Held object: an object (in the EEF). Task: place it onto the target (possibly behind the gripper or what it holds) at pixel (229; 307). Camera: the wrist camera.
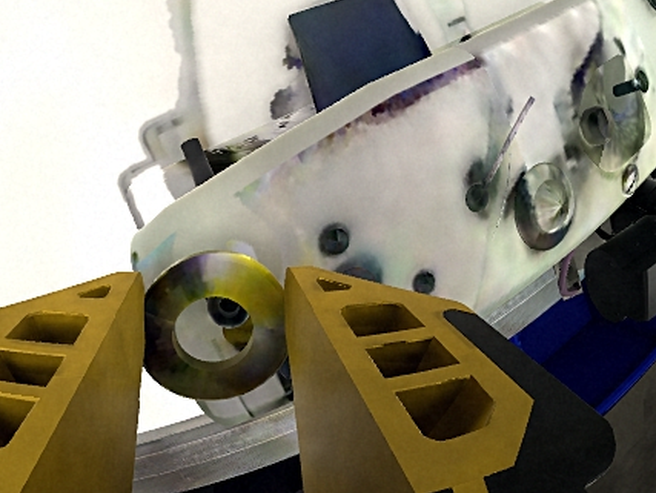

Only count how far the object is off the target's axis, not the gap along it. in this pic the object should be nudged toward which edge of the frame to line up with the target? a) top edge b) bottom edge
a
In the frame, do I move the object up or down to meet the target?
up
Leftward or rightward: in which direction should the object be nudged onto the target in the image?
Rightward
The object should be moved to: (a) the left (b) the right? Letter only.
b
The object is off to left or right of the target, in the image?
Left
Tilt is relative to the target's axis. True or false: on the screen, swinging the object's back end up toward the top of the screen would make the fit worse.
False
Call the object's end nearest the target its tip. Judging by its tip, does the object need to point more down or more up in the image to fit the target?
down
